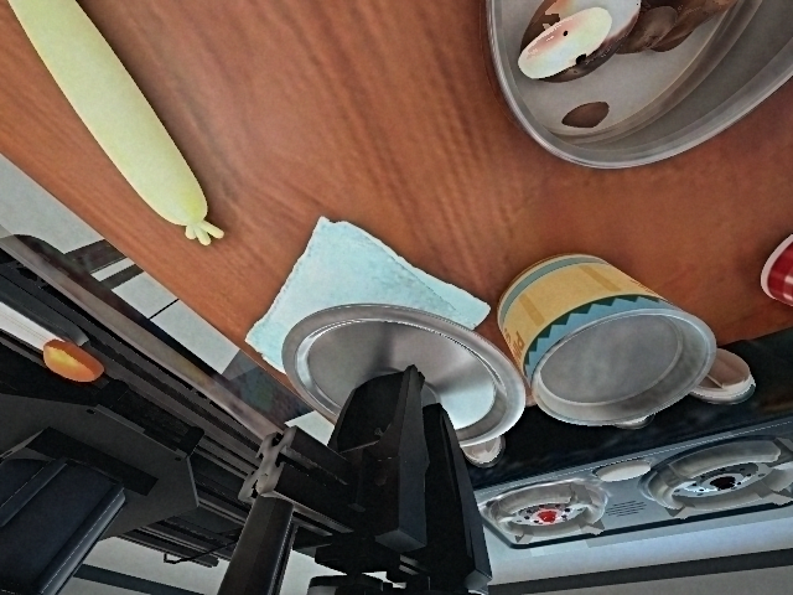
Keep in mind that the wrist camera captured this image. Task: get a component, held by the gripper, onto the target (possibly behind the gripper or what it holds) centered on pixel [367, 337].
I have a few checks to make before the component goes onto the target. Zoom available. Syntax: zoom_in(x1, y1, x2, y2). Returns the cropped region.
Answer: zoom_in(220, 115, 700, 595)
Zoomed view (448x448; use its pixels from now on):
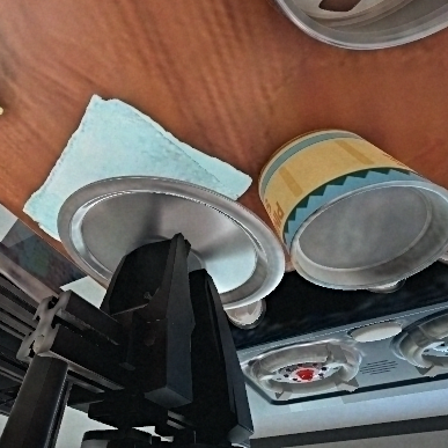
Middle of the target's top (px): (137, 207)
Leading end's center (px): (164, 253)
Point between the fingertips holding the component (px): (170, 262)
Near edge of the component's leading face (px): (173, 189)
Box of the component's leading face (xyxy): [77, 186, 262, 297]
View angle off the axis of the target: 42°
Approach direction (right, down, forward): [0.01, -0.54, 0.84]
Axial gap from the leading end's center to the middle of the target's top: 45 mm
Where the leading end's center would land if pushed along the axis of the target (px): (165, 193)
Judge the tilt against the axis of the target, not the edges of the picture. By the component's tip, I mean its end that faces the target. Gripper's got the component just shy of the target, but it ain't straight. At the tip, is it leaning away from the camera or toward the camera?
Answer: Toward
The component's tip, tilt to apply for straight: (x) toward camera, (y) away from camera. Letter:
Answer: y
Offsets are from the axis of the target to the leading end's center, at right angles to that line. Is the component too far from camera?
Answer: No
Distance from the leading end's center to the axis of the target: 21 mm
